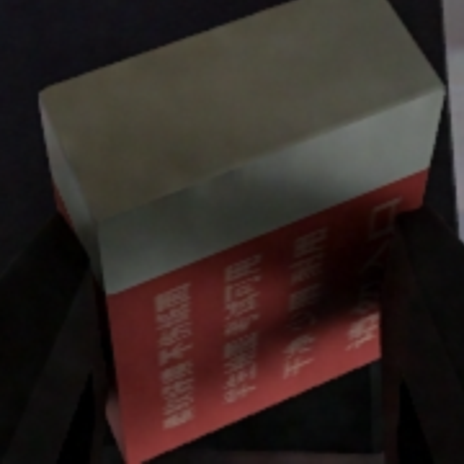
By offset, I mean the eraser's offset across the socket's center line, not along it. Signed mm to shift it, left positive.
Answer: 0.8 mm
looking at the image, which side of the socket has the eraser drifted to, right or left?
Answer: right
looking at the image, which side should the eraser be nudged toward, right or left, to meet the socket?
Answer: left
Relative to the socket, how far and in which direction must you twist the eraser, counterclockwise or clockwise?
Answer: Twist it 26° clockwise.
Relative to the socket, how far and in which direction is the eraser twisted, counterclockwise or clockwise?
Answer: It's twisted 26° counterclockwise.
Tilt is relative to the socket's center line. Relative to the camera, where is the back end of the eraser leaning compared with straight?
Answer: Away from the camera
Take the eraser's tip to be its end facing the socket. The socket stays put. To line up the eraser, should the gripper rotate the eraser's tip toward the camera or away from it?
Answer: Rotate the tip 7° away from the camera.
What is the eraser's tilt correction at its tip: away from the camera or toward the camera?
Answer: The tip needs 7° away from the camera.
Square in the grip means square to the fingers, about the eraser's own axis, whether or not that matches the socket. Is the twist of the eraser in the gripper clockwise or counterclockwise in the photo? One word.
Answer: counterclockwise
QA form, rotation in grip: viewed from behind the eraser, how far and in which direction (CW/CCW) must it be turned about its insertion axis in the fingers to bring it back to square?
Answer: 26° CW
